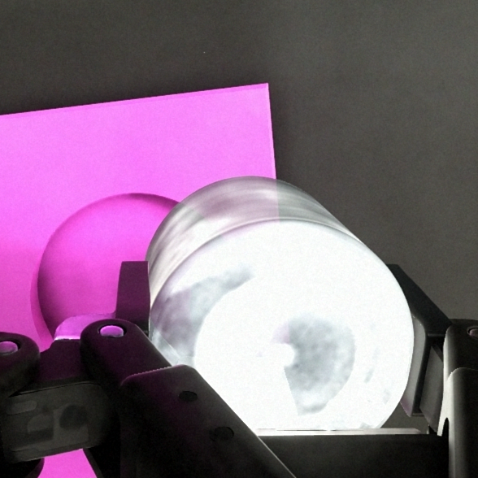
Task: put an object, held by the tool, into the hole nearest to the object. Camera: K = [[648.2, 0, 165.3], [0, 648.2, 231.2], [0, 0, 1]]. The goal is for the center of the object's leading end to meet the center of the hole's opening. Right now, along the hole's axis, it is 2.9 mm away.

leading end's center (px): (240, 284)
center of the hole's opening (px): (130, 304)
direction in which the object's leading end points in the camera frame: [-0.03, -0.26, 0.96]
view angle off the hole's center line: 18.2°
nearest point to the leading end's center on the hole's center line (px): (130, 307)
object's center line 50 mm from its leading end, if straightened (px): (268, 350)
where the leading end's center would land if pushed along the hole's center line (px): (238, 281)
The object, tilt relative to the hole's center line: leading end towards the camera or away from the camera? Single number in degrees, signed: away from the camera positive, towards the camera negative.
-3.7
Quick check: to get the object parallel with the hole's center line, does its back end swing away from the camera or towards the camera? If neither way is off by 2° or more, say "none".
towards
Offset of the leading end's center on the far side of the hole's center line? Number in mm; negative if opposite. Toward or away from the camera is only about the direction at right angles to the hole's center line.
-2.9
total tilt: 3.7°
